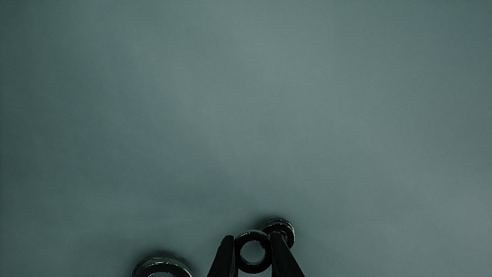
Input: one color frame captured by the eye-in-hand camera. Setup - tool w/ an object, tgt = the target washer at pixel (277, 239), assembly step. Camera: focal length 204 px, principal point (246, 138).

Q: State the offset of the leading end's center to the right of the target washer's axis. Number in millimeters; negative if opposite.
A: -12.7
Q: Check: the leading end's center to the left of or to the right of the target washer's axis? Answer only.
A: left
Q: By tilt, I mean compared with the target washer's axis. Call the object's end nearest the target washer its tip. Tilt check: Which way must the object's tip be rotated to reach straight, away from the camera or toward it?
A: The tip must be rotated 11° toward the camera.
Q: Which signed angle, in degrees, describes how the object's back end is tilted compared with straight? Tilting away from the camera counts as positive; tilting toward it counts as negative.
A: -11°
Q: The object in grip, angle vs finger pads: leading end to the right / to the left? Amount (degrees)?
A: Hard to tell from this view: somewhere between 16 degrees left and 37 degrees right. I'd look again from closer, or from another side.
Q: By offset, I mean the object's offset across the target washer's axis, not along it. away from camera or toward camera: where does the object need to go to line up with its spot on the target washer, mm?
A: away from camera, 10.0 mm
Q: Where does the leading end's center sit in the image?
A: (252, 250)
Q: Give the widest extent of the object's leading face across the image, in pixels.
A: 43 px
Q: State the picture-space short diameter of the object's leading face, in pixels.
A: 42 px
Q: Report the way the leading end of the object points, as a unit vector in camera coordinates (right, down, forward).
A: [-0.01, -0.04, 1.00]
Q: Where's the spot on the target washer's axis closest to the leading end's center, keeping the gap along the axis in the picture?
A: (283, 264)
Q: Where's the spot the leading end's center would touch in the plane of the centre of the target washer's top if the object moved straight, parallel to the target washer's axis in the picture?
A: (251, 226)
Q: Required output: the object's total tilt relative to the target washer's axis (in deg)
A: 11 degrees
